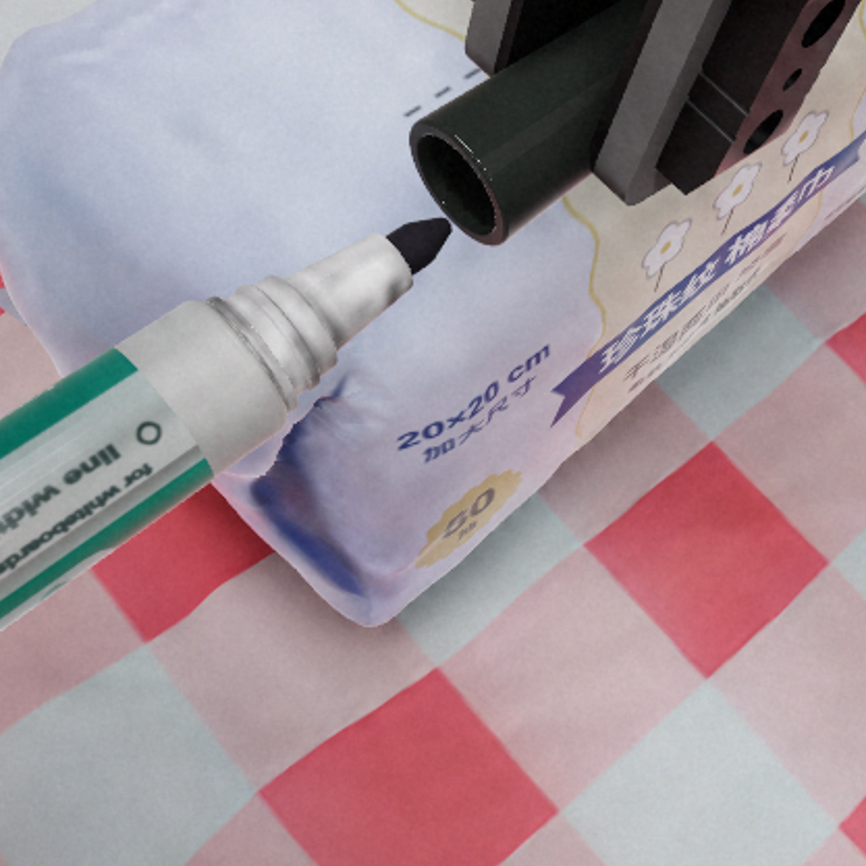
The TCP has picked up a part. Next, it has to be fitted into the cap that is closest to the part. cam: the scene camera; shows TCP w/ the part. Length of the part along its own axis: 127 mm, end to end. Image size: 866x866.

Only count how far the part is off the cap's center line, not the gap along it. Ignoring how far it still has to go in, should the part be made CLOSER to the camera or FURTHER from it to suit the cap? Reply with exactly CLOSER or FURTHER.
FURTHER
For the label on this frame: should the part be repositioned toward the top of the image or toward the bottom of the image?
Top
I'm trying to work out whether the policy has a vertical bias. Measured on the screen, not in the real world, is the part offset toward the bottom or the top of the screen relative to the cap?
Bottom
